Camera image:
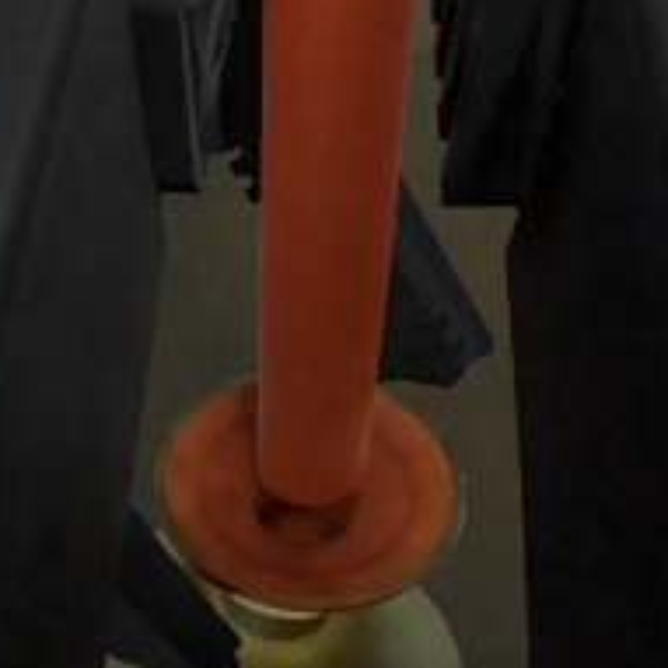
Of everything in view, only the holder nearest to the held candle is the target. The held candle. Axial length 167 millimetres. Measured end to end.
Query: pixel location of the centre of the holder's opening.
(310, 479)

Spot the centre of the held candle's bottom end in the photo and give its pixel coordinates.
(311, 468)

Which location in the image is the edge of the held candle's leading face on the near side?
(300, 508)

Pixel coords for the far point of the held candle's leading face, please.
(321, 429)

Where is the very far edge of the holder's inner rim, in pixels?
(336, 382)

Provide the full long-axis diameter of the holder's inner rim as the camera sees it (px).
278 px

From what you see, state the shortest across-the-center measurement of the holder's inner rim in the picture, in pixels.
212 px

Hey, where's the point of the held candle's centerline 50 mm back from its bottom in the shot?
(332, 137)

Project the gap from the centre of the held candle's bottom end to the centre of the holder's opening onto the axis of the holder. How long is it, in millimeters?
1.4 mm

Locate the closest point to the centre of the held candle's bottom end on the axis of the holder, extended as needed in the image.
(312, 472)

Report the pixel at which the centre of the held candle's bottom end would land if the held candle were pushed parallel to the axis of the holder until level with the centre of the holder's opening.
(309, 474)

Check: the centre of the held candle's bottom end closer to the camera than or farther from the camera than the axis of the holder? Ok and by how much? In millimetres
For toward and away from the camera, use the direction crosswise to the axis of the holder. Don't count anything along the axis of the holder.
Farther, 0.6 mm

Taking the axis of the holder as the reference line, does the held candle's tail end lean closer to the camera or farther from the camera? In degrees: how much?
Closer, 1 degree

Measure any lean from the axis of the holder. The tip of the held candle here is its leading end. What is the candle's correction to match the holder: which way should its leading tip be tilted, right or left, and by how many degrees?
Left, 5 degrees

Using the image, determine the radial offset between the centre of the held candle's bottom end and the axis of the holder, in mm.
0.6 mm
